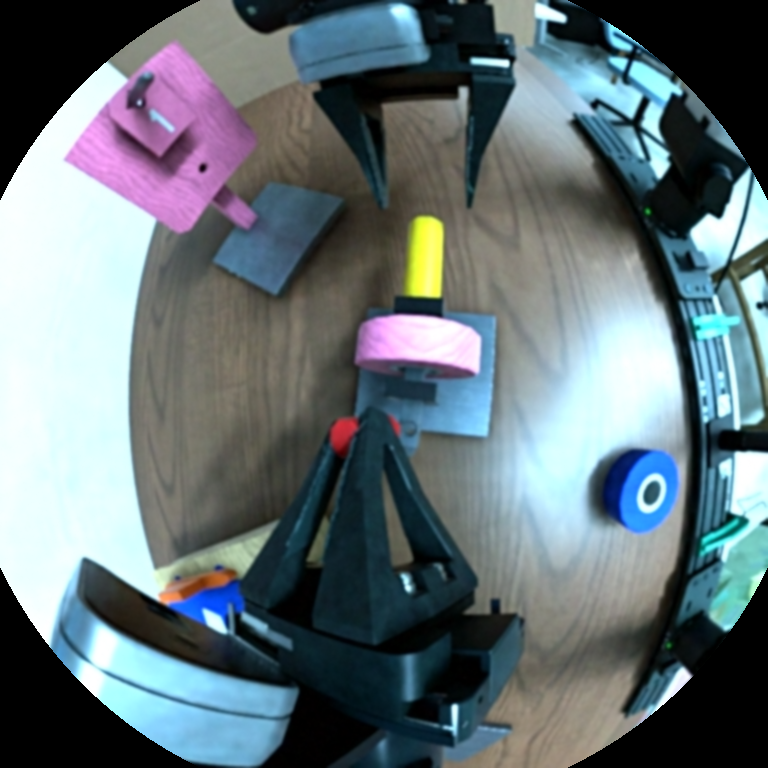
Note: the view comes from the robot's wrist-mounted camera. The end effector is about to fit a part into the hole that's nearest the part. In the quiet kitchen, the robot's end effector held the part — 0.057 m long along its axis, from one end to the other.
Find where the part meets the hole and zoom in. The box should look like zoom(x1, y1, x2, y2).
zoom(360, 370, 460, 470)
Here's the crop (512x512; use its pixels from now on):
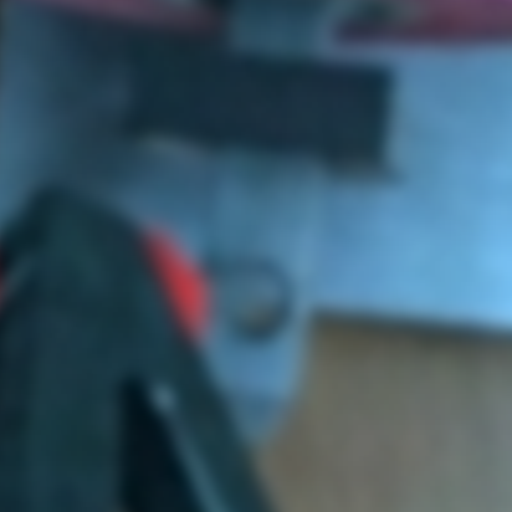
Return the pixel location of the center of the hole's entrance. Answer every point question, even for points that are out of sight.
(249, 300)
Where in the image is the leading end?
(269, 282)
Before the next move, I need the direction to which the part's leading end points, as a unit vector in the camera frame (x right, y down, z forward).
[0.53, 0.02, 0.85]
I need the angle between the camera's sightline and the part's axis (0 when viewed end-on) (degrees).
27
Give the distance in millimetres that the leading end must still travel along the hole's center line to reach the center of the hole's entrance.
Unclear when looking along the axis: about 0 to 16 mm. A side view would settle it.
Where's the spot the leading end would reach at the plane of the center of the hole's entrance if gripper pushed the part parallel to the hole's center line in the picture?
(274, 280)
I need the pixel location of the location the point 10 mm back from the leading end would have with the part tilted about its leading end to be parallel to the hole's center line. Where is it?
(257, 285)
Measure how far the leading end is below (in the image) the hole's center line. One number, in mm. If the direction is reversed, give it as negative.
-2.2
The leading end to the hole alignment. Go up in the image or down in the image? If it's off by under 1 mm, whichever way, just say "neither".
down
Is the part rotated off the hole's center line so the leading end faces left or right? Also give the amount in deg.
20° right
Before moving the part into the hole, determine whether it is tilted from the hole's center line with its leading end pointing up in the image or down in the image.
up
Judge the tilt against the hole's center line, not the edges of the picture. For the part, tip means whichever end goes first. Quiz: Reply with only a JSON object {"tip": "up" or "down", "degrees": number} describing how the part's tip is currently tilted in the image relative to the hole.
{"tip": "up", "degrees": 4}
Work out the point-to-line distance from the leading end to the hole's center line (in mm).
3.5
